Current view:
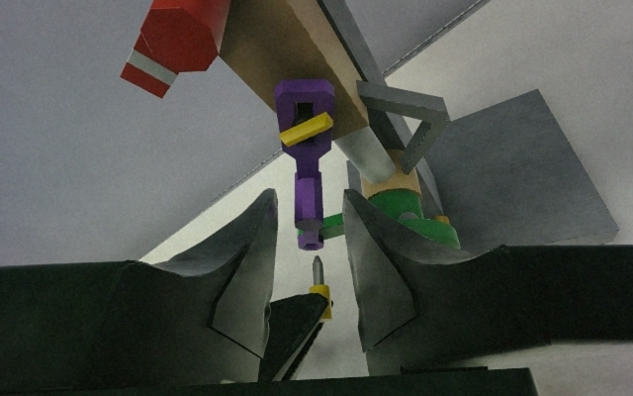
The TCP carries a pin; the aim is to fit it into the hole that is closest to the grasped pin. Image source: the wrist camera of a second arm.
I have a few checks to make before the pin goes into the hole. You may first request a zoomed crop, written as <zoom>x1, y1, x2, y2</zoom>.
<zoom>270, 220, 370, 320</zoom>
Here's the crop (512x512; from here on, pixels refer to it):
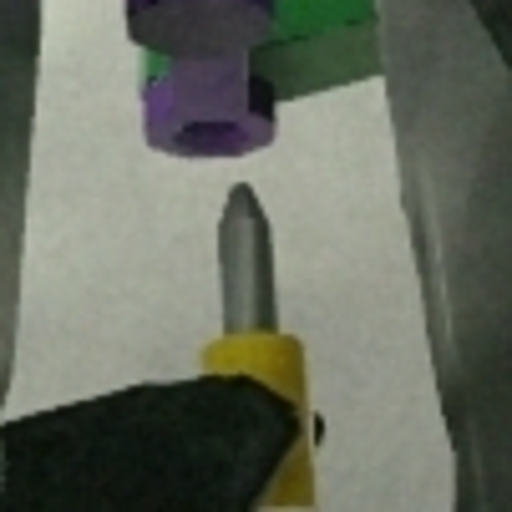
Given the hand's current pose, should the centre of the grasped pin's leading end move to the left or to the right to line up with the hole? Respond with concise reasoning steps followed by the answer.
Leading end at [241, 184], hole at [210, 135]
Gap along the axis ≈ 5.0 mm
Pushed straight in, it lands at [239, 150]
Its miss has a component of 28.5 px to the right
Scale that way ≈ 7.27 px/mm
Offset = 28.5 / 7.27 = 3.9 mm
So: Left
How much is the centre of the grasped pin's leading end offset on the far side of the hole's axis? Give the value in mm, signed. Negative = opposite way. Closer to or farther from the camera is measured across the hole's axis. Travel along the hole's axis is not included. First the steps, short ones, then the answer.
Leading end at [241, 184], hole at [210, 135]
Gap along the axis ≈ 5.0 mm
Pushed straight in, it lands at [239, 150]
Its miss has a component of 16.3 px further from the camera
Scale that way ≈ 2.71 px/mm
Offset = 16.3 / 2.71 = 6.0 mm
So: 6.0
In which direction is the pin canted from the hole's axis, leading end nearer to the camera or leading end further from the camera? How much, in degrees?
0 degrees
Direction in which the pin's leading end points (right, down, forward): [-0.07, -0.86, 0.51]
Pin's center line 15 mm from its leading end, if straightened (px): [245, 292]
